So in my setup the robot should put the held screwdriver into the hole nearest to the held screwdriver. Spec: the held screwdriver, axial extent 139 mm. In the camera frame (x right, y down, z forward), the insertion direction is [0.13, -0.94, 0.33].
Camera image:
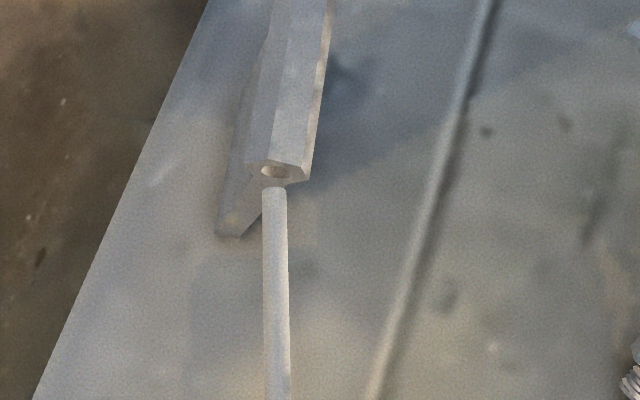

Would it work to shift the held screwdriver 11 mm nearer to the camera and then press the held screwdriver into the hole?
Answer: Not yet. That move goes the wrong way. Swing the held screwdriver's rear end 10° to the left, pivoting on its leading end. Move the held screwdriver 11 mm further from the camera. Then push it straight in.
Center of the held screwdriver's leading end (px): (274, 189)
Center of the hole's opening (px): (276, 172)
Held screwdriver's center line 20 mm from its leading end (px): (276, 299)
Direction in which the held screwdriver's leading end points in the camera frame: [-0.04, -0.94, 0.34]
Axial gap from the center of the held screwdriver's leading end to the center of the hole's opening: 8 mm
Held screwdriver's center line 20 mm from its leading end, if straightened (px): (255, 298)
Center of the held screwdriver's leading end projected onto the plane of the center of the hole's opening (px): (280, 151)
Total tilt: 10°
